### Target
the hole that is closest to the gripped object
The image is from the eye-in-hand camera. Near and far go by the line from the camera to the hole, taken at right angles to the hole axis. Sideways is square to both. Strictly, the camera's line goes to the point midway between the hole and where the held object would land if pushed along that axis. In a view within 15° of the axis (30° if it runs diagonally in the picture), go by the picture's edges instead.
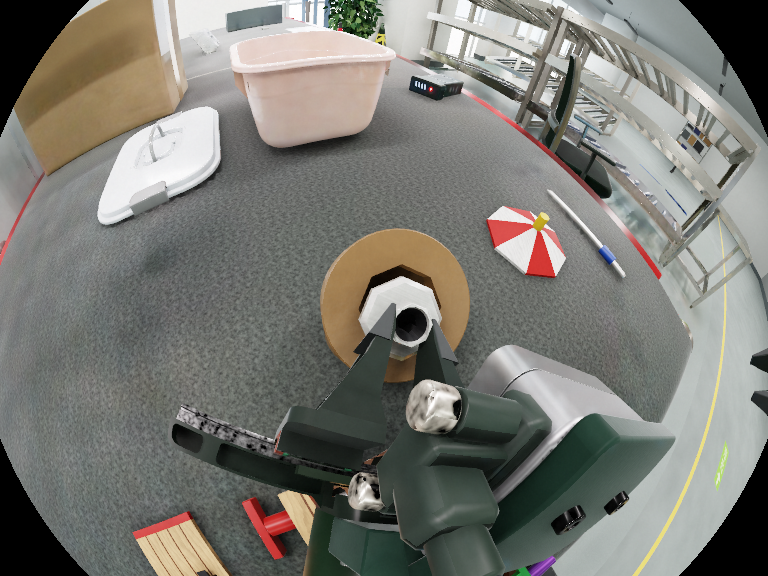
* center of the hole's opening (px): x=401, y=307
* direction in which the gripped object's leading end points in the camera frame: [-0.22, -0.07, 0.97]

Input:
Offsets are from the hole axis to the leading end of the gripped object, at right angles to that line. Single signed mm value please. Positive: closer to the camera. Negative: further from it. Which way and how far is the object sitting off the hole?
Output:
1

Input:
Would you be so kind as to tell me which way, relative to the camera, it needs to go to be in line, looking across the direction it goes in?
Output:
Away from the camera

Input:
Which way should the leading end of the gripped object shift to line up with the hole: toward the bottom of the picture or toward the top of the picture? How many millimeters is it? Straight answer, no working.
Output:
up, 6 mm
